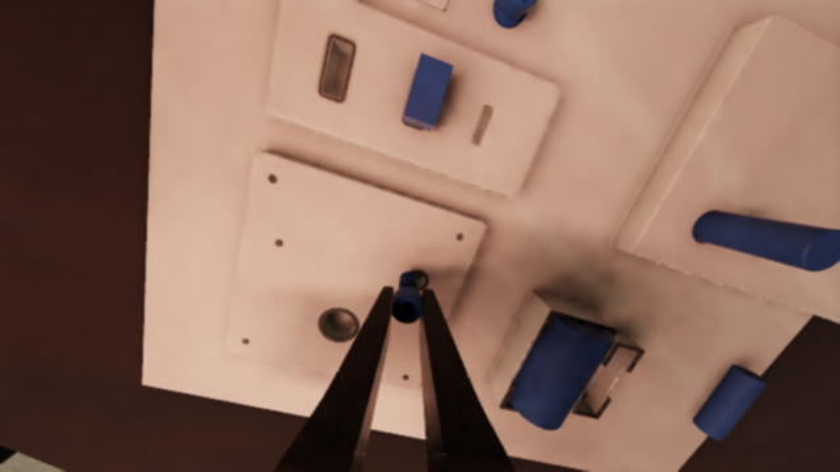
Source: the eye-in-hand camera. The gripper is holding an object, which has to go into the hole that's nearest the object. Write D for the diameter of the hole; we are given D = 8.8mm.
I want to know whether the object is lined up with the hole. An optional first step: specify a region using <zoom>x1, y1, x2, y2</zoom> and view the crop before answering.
<zoom>330, 220, 470, 360</zoom>
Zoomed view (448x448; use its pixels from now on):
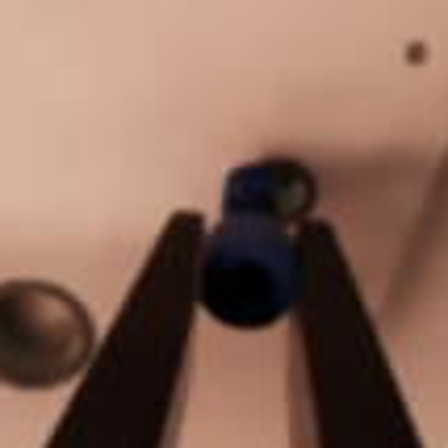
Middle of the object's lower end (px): (249, 187)
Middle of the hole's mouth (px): (278, 193)
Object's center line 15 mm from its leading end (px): (248, 235)
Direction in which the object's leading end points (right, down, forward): [-0.04, -0.29, 0.96]
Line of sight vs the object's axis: 26°
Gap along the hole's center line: 2.7 mm
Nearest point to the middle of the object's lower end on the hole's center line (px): (278, 201)
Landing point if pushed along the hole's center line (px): (249, 179)

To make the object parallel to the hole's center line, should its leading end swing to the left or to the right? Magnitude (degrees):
0°

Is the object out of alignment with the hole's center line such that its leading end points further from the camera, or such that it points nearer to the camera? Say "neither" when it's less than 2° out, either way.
neither

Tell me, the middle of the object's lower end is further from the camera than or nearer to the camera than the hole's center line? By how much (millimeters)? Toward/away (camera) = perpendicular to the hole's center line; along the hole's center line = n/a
2.6 mm nearer

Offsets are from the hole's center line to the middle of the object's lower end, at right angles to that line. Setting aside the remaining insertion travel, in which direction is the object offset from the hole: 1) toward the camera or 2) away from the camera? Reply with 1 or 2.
1
